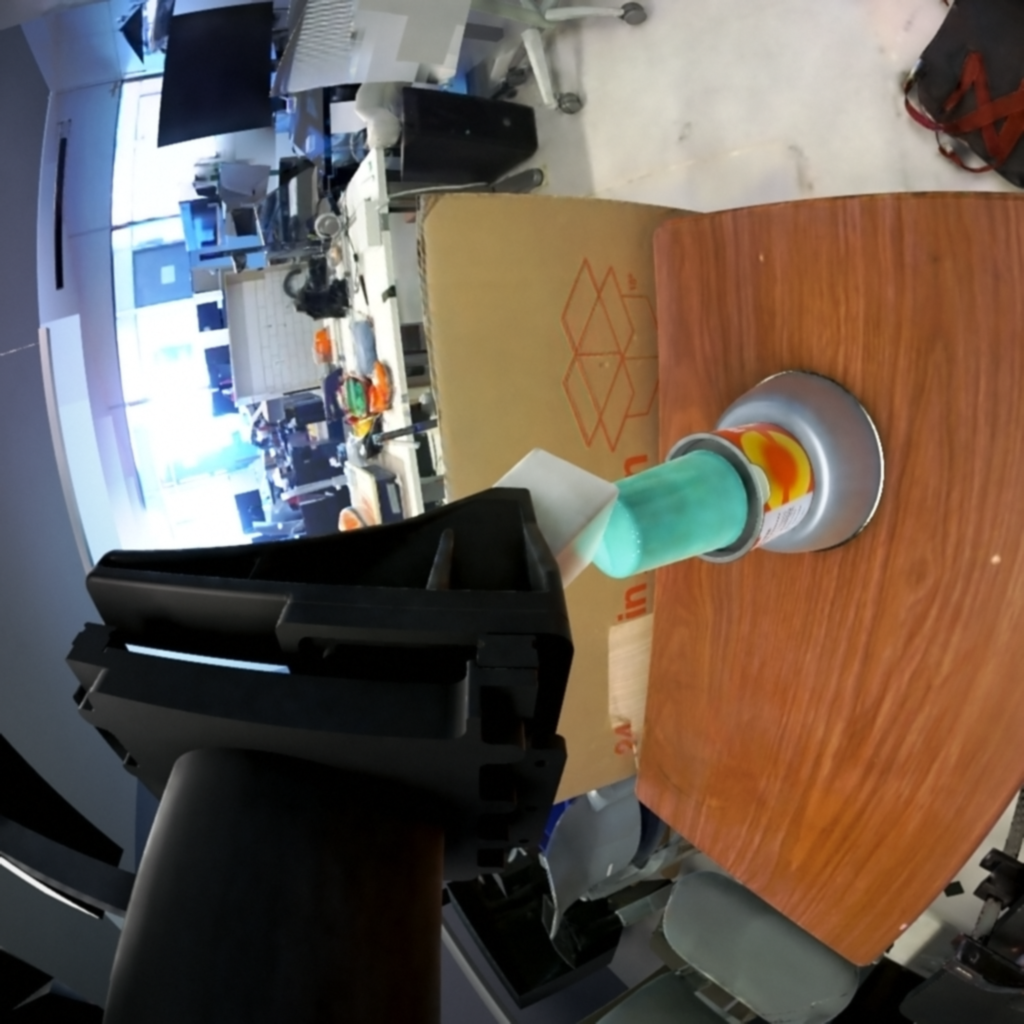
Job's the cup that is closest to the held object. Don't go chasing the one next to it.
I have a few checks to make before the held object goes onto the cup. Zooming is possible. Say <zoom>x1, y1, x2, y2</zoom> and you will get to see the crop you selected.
<zoom>460, 350, 750, 640</zoom>
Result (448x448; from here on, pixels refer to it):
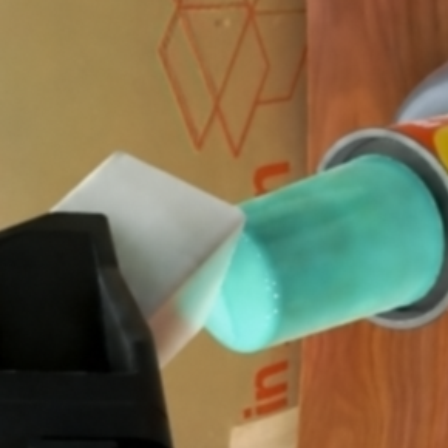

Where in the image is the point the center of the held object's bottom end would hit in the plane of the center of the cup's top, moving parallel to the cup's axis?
(229, 220)

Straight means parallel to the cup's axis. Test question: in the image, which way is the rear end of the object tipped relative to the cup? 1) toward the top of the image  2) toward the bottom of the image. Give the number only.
2

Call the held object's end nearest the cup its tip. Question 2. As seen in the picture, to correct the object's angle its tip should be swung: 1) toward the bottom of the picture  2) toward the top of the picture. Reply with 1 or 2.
1

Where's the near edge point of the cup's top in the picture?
(272, 273)

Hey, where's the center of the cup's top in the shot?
(226, 285)

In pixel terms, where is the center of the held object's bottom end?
(162, 238)

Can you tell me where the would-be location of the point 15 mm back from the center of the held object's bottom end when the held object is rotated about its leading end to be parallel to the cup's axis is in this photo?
(111, 253)

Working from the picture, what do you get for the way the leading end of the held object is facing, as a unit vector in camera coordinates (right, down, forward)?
[0.52, -0.44, 0.73]

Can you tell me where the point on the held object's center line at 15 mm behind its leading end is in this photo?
(133, 267)

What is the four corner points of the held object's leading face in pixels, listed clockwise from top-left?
(116, 147), (249, 212), (206, 325), (88, 261)

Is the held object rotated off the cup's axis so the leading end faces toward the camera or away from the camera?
Away

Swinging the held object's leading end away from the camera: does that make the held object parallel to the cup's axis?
No

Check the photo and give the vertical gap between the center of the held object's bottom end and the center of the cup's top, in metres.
0.022 m

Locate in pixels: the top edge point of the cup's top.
(205, 216)

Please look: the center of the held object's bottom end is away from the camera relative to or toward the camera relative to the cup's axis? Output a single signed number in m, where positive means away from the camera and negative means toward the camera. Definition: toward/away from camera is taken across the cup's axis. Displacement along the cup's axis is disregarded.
-0.009

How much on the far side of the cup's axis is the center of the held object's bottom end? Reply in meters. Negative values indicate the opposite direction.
-0.009

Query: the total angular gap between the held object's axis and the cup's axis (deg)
27 degrees
